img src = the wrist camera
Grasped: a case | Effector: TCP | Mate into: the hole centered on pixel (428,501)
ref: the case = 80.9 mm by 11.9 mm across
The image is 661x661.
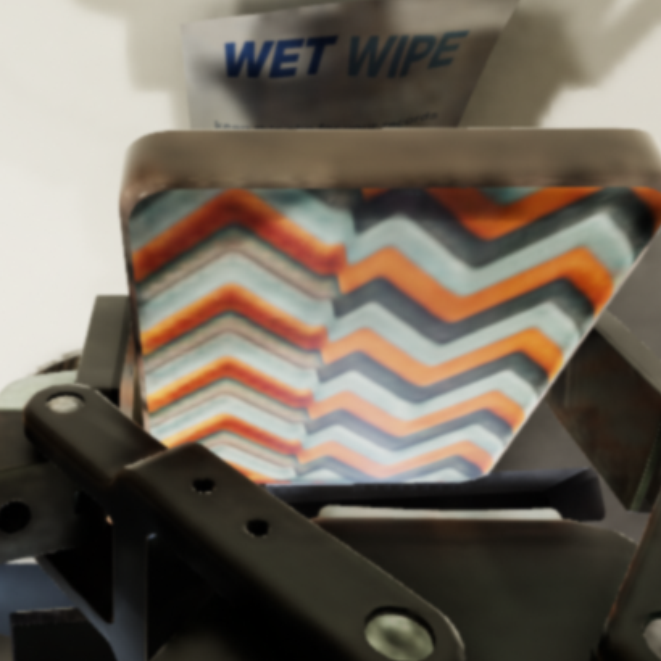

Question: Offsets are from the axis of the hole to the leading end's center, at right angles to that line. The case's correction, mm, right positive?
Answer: 27.2 mm

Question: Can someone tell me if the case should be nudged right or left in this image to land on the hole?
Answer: It should be nudged right.

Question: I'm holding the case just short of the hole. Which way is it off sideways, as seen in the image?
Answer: Left.

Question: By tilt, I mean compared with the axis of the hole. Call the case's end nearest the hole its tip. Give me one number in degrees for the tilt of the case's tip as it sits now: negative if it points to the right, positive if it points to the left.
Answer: +6°

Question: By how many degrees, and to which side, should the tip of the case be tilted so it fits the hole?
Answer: 6° to the right

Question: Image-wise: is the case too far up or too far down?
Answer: Too far up

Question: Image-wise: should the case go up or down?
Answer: Down

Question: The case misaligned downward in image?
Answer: No

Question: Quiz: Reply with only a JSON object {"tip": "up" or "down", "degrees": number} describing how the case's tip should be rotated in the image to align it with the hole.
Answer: {"tip": "up", "degrees": 15}

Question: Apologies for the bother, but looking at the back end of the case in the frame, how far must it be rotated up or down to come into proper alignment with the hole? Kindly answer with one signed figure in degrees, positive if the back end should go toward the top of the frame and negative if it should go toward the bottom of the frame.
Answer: -15°
